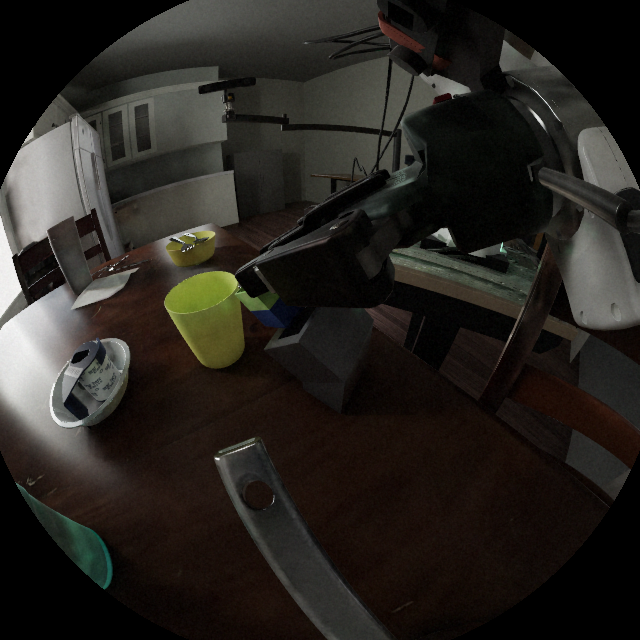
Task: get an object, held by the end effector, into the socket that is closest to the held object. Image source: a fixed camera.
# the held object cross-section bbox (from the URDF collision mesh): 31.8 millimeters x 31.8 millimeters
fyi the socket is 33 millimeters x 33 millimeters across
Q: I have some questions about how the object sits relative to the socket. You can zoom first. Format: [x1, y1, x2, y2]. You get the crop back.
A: [240, 270, 340, 370]
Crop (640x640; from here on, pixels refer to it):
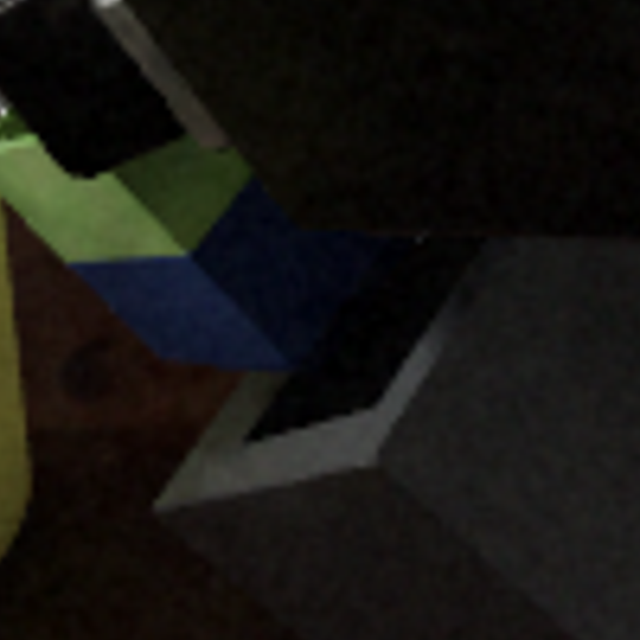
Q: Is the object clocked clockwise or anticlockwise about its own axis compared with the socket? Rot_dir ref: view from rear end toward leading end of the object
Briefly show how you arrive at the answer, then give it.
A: Across its leading end, its midline runs from x=260, y=373 to x=372, y=219
Matched to the socket, that would run from x=265, y=373 to x=366, y=219
So it's rolled about 5° clockwise
Final answer: Clockwise
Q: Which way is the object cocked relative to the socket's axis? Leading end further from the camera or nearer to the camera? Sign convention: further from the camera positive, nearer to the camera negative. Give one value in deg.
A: 11
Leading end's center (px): x=317, y=294
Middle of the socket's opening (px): x=371, y=326
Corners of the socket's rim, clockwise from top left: x=368, y=262, x=512, y=199, x=376, y=407, x=239, y=446
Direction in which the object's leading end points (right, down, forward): [0.55, 0.66, 0.51]
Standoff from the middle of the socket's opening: 4.7 mm
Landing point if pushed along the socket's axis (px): x=343, y=318
